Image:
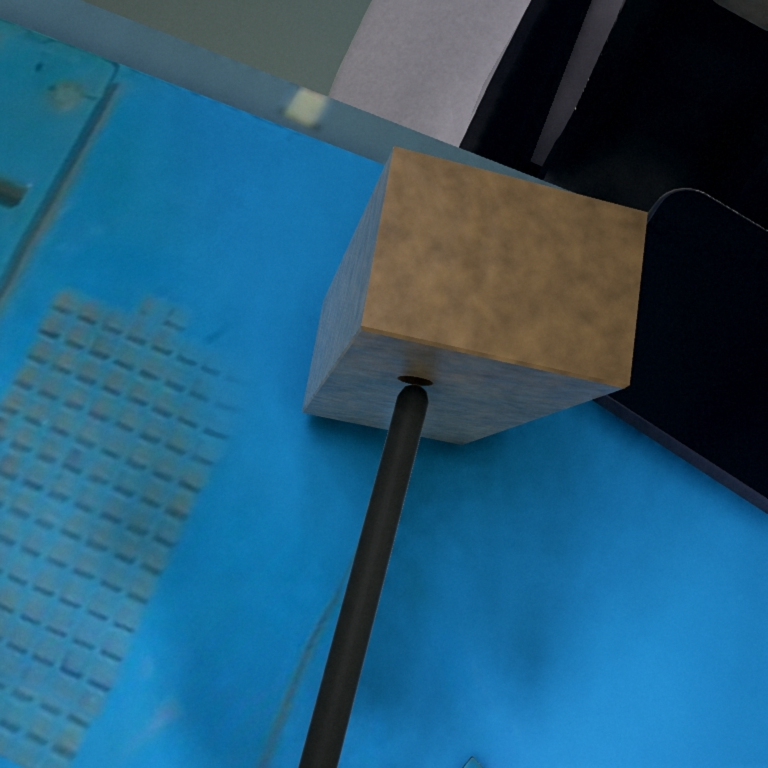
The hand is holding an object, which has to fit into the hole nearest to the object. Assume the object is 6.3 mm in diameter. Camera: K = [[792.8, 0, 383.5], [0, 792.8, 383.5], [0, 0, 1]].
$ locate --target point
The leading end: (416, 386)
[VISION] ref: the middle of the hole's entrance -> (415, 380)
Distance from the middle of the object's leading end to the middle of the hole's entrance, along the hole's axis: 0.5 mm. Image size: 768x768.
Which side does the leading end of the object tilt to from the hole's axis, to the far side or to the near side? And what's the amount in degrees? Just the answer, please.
Far side, 9.7 deg
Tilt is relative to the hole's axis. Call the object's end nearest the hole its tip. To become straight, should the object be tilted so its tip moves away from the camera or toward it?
It should be tilted so its tip moves toward the camera.
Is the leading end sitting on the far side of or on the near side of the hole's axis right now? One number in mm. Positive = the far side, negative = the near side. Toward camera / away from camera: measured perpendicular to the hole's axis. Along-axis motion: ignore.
2.2
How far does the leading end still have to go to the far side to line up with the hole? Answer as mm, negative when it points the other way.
-2.2
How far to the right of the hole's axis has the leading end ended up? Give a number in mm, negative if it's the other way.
0.4
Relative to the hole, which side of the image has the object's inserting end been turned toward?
Right
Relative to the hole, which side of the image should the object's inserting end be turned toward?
Left
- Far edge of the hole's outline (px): (414, 384)
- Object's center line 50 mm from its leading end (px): (350, 641)
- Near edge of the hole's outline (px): (415, 376)
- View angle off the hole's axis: 77.2 deg
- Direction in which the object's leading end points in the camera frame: [0.25, -0.90, 0.37]
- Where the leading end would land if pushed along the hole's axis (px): (417, 383)
